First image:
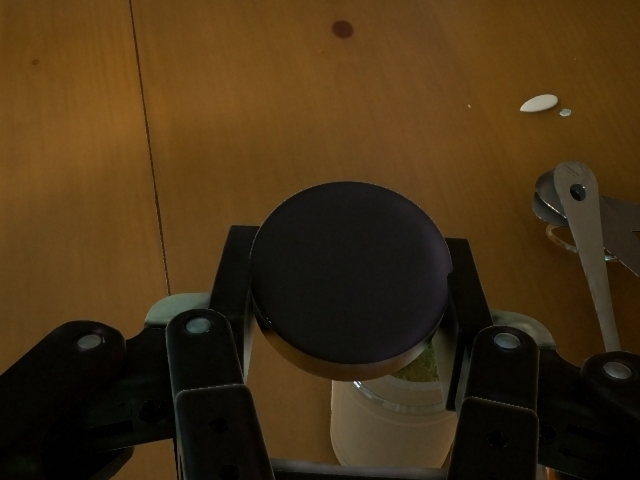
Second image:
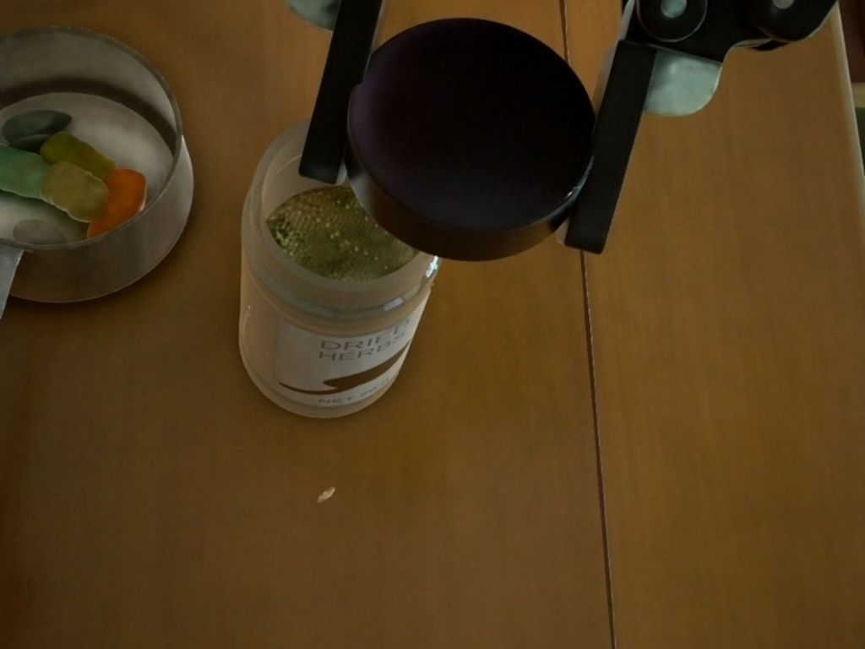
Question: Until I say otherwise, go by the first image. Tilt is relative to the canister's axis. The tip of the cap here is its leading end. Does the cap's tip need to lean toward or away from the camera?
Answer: It needs to lean toward the camera.
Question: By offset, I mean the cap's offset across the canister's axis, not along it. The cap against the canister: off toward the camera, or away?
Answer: toward the camera
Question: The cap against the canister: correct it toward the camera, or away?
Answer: away
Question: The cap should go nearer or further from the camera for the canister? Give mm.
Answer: Further, 7.1 mm.
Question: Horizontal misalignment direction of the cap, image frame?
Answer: left
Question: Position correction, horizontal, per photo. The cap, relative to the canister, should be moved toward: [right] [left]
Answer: Right
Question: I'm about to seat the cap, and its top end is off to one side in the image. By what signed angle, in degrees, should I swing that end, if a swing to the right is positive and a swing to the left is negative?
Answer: -2°
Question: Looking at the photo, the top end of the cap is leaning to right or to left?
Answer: right
